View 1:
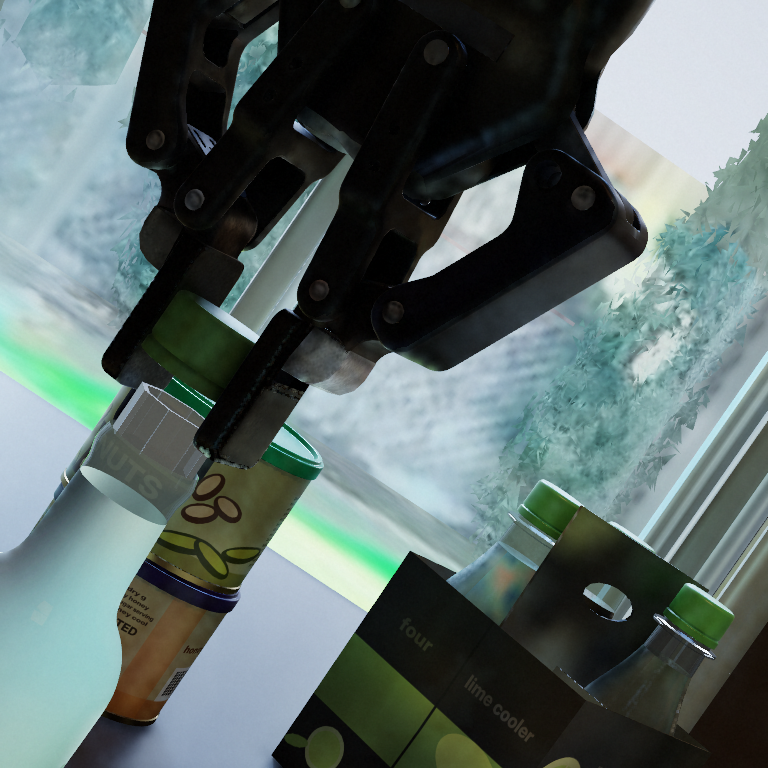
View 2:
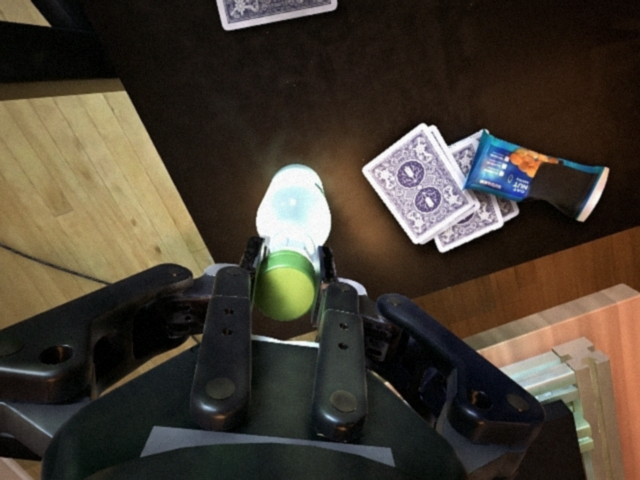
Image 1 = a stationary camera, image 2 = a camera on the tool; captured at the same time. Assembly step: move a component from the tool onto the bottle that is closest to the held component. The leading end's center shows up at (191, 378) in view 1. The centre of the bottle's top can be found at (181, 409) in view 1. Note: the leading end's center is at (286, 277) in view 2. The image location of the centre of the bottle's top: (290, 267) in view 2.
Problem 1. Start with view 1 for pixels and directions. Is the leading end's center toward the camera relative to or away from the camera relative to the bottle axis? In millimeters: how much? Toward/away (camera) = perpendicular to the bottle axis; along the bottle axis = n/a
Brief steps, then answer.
View 1: leading end at (191, 378), bottle at (181, 409)
View 2: leading end at (286, 277), bottle at (290, 267)
Let g be the gap along the axis, d the offset away from view 1's camera, and s the offset to the right in view 1
s ≈ -2.1 mm
In view 1 it looks 7.1 mm out along the axis: 0.99 g + 0.15 d = 7.1
In view 2 it looks 4.7 mm out along the axis: 0.43 g - 0.82 d - 0.37 s = 4.7
Solving: g = 7.3 mm, d = -0.9 mm
=> 0.9 mm toward
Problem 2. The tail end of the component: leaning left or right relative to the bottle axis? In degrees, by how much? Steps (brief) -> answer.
Leading end at (191, 378)
10 mm back along its center line: (215, 342)
If it were straight, that would be at (215, 342)
The difference has a component of 0.4 px right
At about 4.38 px/mm, that's 0.4 / 4.38 = 0.1 mm
Its tail end leans asin(0.1 / 10) = 1° that way, so its leading end points left
=> 1 degree right
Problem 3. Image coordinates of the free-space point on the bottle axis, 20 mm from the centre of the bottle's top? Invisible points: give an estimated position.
(229, 337)
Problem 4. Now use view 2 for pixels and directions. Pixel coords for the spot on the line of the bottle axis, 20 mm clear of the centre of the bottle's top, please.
(288, 287)
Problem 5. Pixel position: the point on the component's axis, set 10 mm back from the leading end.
(285, 287)
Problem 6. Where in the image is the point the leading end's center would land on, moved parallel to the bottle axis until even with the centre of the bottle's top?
(286, 270)
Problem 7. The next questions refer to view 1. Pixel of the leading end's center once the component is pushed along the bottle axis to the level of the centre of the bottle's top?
(173, 404)
